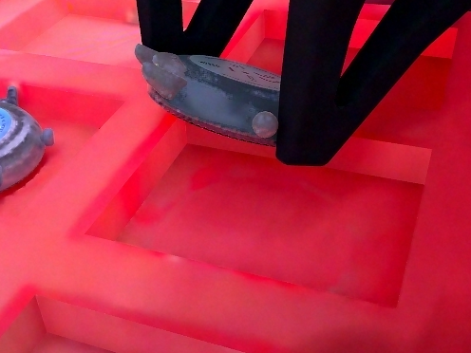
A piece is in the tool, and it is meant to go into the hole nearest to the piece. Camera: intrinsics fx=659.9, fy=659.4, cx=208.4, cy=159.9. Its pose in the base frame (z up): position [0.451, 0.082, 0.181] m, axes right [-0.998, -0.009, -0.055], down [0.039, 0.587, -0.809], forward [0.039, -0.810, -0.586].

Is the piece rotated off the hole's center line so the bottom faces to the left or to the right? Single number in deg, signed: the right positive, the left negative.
-18

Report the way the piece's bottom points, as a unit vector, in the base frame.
[0.31, 0.31, -0.90]

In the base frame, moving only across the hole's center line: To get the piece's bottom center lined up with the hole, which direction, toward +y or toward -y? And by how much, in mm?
+y, 10.3 mm

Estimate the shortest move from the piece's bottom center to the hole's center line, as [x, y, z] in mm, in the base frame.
[-7.6, 10.3, 0.0]

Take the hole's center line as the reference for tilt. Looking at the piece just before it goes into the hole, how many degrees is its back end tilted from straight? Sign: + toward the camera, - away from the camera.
-19°

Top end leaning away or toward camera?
away

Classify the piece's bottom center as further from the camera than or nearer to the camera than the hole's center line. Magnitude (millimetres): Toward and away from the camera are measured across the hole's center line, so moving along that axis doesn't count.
Further, 10.0 mm

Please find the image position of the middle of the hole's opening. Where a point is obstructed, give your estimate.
[268, 189]

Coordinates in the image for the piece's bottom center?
[233, 117]

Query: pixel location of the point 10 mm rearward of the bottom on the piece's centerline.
[245, 77]

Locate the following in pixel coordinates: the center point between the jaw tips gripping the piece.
[229, 125]

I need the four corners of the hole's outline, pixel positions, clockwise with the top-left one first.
[182, 109], [432, 149], [399, 312], [83, 235]

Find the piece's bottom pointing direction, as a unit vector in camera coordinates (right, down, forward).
[-0.26, 0.92, 0.29]

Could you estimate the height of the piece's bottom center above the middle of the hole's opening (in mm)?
14.0 mm

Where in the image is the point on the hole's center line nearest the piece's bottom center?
[268, 141]

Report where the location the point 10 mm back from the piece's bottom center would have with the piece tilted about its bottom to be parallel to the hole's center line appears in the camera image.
[231, 80]

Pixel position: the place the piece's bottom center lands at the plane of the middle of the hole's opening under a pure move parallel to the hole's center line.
[235, 165]

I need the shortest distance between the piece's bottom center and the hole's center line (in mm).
12.8 mm
